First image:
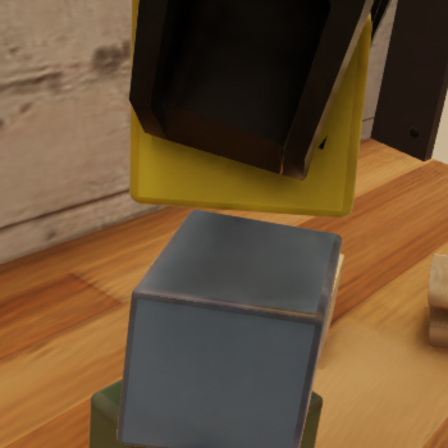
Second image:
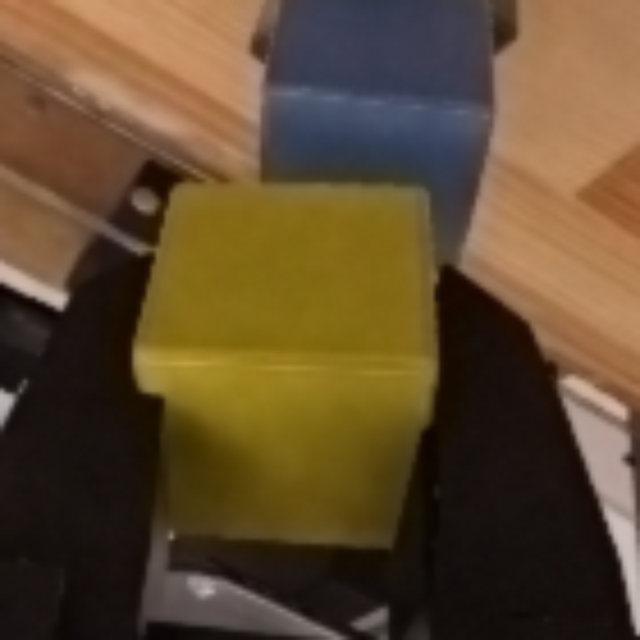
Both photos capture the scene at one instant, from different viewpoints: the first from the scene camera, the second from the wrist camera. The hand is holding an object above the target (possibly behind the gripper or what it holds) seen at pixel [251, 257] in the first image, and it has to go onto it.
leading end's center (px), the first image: [257, 178]
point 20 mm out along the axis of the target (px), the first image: [266, 153]
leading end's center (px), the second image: [300, 277]
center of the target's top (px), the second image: [365, 188]
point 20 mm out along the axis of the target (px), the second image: [347, 295]
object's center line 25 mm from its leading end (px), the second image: [283, 431]
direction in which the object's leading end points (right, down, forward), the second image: [0.14, -0.67, 0.73]
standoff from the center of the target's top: 18.0 mm
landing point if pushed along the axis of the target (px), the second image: [320, 183]
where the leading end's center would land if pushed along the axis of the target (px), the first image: [243, 276]
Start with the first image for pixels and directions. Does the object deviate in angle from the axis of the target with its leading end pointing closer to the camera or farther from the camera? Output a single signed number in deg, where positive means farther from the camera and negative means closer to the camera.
-5
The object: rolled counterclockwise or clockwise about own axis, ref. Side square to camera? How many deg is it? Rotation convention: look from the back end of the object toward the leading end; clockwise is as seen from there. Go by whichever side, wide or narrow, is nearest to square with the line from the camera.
clockwise, 6°
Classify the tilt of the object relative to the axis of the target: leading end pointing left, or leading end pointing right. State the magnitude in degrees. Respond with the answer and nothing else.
right, 4°
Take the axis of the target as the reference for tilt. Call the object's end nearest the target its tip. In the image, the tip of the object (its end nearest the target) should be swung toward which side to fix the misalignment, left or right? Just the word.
left
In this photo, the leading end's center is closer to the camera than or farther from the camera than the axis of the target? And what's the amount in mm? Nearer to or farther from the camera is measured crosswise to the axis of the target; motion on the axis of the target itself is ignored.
closer, 6.0 mm
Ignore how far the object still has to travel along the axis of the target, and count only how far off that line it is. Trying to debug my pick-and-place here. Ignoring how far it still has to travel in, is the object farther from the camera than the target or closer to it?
Closer
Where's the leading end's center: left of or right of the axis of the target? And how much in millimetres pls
left, 0.8 mm
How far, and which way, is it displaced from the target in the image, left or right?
0.8 mm left
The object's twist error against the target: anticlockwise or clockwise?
The twist error is anticlockwise.
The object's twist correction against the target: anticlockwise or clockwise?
The twist correction is clockwise.
